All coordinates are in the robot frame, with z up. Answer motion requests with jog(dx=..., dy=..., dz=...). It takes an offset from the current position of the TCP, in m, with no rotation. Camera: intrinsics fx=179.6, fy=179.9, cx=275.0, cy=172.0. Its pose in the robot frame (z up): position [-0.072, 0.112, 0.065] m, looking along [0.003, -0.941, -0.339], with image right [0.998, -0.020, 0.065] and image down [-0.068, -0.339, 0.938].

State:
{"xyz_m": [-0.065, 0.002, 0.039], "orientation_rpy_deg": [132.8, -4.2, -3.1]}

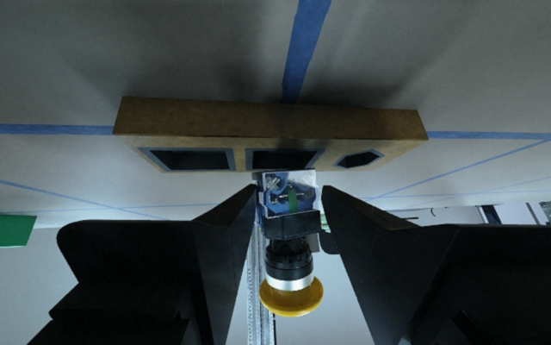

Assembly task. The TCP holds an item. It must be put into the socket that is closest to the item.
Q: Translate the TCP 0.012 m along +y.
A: jog(dx=0.000, dy=0.012, dz=0.000)
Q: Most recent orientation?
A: [132.8, -4.2, -3.1]
